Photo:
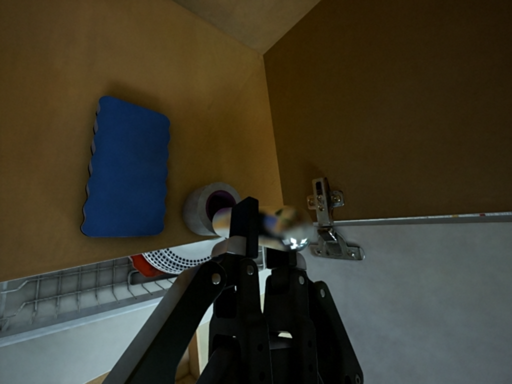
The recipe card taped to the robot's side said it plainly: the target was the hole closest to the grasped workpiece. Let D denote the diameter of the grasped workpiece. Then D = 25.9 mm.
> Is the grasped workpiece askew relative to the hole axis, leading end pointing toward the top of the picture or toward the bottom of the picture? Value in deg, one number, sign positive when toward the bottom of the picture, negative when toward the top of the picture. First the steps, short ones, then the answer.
Leading end at [225, 222]
50 mm back along its center line: [257, 225]
If it were straight, that would be at [263, 218]
The difference has a component of 5.0 px toward the bottom of the picture
At about 1.43 px/mm, that's 5.0 / 1.43 = 3.5 mm
Its back end leans asin(3.5 / 50) = 4° that way, so its leading end points toward the top of the picture
Final answer: -4
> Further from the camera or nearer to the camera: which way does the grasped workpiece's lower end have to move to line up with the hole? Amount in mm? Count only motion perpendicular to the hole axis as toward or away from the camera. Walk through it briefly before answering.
Leading end at [225, 222], hole at [222, 208]
Gap along the axis ≈ 10.1 mm
Pushed straight in, it lands at [219, 222]
Its miss has a component of 4.6 px nearer to the camera
Scale that way ≈ 0.91 px/mm
Offset = 4.6 / 0.91 = 5.1 mm
Final answer: Further, 5.1 mm
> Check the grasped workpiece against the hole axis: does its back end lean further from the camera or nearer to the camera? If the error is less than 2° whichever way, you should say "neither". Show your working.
If it were straight, the grasped workpiece would be seen about 33° from end-on
It's seen about 26° from end-on
Its back end leans 33 - 26 = 7° nearer to the camera, so its leading end points further from the camera
Final answer: Nearer
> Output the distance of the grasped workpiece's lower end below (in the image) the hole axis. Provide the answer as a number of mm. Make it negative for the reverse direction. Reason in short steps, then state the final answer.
Leading end at [225, 222], hole at [222, 208]
Gap along the axis ≈ 10.1 mm
Pushed straight in, it lands at [219, 222]
Its miss has a component of 14.1 px toward the bottom of the picture
Scale that way ≈ 1.06 px/mm
Offset = 14.1 / 1.06 = 13.3 mm
Final answer: 13.3
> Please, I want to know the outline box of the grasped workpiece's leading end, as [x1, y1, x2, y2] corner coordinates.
[211, 207, 237, 236]
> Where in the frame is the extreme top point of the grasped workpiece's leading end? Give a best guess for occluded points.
[224, 207]
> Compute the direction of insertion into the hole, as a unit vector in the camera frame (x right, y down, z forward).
[-0.66, 0.16, 0.73]
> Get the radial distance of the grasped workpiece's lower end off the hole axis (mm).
14.2 mm
